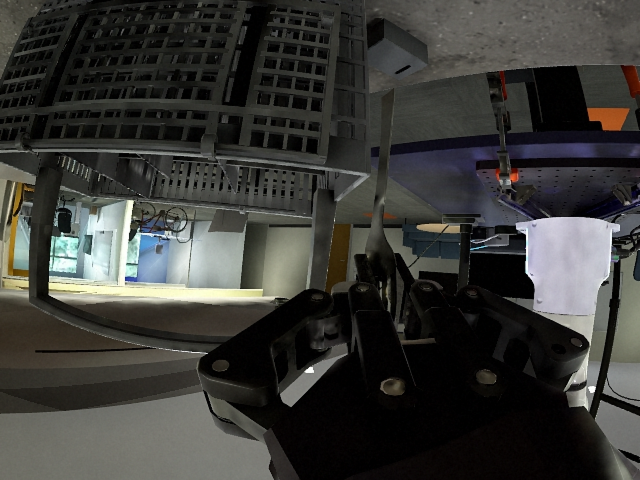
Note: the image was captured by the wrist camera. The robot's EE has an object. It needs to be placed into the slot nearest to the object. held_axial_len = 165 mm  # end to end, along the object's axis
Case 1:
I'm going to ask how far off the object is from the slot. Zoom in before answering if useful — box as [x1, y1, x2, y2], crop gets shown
[340, 40, 480, 180]
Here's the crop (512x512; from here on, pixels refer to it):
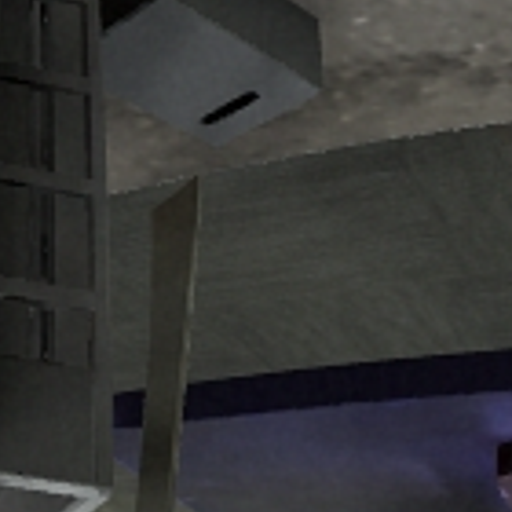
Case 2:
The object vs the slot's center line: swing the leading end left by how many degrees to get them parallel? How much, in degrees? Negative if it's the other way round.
-1
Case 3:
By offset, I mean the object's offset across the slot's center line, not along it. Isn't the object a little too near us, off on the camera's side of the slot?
No
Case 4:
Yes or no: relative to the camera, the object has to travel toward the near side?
Yes
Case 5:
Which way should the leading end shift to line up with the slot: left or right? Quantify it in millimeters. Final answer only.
10.0 mm right
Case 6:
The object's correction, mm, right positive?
10.0 mm
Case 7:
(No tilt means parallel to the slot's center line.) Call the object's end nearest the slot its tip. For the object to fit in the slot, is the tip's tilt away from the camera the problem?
Yes
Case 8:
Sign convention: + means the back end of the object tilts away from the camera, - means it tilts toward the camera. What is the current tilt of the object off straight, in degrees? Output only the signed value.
-18
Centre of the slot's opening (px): [228, 109]
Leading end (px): [177, 193]
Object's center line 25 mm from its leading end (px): [176, 280]
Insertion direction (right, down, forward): [0.09, -0.99, 0.07]
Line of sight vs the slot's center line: 54°
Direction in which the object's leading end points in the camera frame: [0.14, -0.92, 0.37]
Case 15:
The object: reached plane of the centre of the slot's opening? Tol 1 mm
No
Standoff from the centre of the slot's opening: 10.9 mm
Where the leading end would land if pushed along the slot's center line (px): [177, 148]
